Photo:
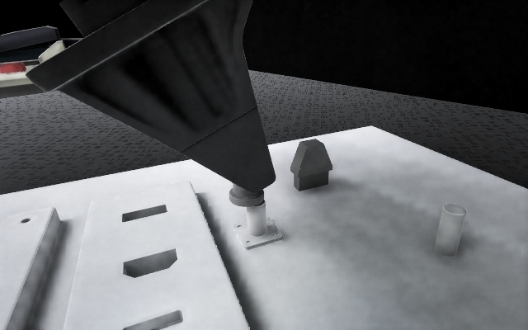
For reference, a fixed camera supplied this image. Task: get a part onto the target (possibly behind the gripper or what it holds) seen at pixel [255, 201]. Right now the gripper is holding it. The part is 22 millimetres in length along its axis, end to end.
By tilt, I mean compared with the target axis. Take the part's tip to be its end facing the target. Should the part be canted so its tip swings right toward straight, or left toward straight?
Right

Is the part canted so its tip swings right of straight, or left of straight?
Left

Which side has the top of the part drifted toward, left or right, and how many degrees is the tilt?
Right, 3°

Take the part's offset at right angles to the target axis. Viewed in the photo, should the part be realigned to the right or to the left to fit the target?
Right

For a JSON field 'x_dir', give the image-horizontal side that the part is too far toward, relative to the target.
left
